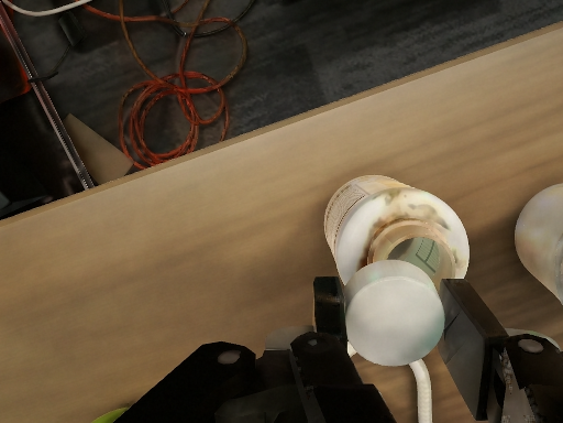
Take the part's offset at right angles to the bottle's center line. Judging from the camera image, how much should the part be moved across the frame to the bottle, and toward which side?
8.7 mm toward the right
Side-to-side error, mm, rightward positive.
-8.7 mm
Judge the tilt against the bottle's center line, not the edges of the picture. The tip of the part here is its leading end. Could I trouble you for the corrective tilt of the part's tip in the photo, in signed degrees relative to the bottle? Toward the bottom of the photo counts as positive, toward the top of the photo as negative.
+9.8°
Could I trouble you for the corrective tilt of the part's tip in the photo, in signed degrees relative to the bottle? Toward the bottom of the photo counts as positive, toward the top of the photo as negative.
+9.8°
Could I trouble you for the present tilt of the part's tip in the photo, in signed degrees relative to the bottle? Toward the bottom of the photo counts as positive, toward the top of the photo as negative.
-9.8°
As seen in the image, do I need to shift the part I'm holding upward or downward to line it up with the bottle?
upward
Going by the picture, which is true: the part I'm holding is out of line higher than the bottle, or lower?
lower
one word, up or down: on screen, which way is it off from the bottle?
down
